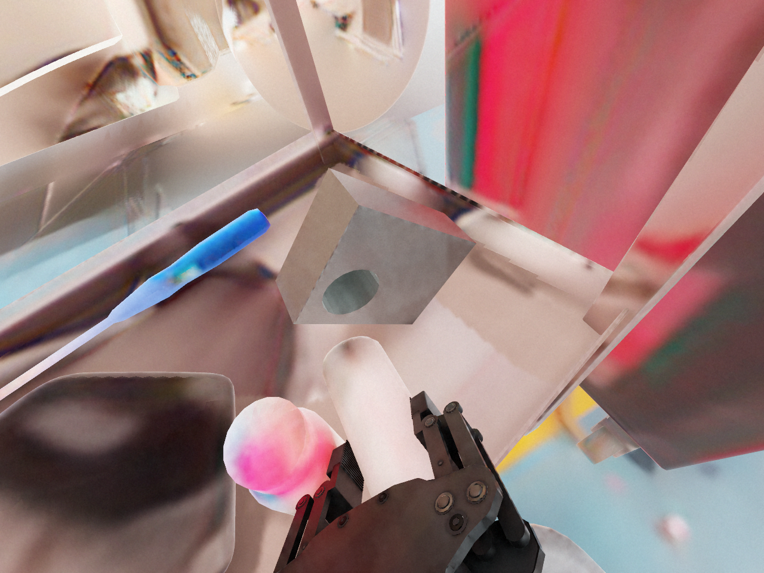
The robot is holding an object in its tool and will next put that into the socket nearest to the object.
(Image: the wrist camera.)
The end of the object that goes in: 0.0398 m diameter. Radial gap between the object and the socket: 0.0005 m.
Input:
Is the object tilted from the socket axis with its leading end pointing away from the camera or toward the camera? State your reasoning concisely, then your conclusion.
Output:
Leading end at [350, 356]
50 mm back along its center line: [386, 429]
If it were straight, that would be at [389, 432]
The difference has a component of 3.0 px toward the camera
At about 0.52 px/mm, that's 3.0 / 0.52 = 5.8 mm
Its back end leans asin(5.8 / 50) = 7° that way, so its leading end points away from the camera
So: away
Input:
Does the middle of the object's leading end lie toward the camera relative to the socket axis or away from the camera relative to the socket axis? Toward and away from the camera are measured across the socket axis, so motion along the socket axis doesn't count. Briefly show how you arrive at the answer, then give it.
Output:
Leading end at [350, 356], socket at [351, 293]
Gap along the axis ≈ 33.6 mm
Pushed straight in, it lands at [330, 317]
Its miss has a component of 10.9 px away from the camera
Scale that way ≈ 0.89 px/mm
Offset = 10.9 / 0.89 = 12.2 mm
So: away
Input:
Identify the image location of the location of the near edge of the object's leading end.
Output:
[340, 341]
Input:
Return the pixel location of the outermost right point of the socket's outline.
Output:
[378, 278]
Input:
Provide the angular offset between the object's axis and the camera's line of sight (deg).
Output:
55
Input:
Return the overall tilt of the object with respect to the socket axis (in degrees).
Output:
7
